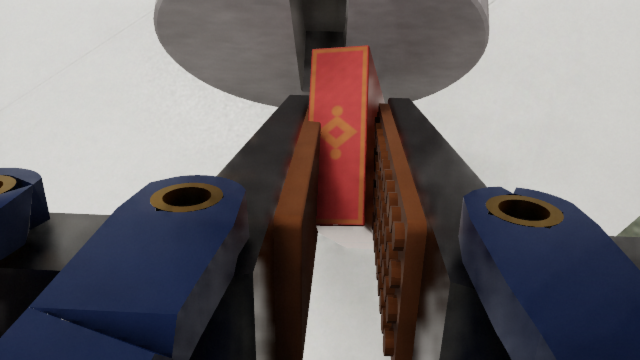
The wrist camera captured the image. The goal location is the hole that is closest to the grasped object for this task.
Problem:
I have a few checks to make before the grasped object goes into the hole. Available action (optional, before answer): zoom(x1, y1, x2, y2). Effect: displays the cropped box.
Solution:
zoom(180, 0, 530, 350)
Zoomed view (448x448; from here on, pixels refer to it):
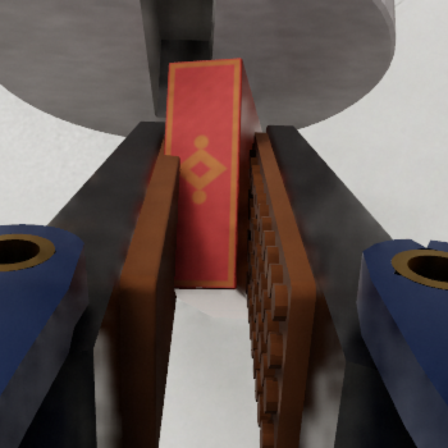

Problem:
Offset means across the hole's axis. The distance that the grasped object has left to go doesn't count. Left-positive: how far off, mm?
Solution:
-9.0 mm

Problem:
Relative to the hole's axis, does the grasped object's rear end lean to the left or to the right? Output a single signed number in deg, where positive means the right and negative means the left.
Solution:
0

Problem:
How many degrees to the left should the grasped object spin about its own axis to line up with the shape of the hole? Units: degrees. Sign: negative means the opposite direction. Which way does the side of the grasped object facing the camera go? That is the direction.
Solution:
-12

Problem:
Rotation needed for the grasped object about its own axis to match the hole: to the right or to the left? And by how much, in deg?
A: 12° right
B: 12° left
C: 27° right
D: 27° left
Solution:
A

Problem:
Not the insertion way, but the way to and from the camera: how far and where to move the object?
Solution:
6.4 mm farther from the camera

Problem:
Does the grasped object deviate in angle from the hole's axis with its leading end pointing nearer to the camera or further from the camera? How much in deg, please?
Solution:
nearer, 1°
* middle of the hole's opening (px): (179, 69)
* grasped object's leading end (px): (228, 120)
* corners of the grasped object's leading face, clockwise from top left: (168, 61), (242, 56), (270, 160), (219, 162)
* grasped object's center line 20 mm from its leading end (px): (225, 234)
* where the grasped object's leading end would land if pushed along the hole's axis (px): (230, 53)
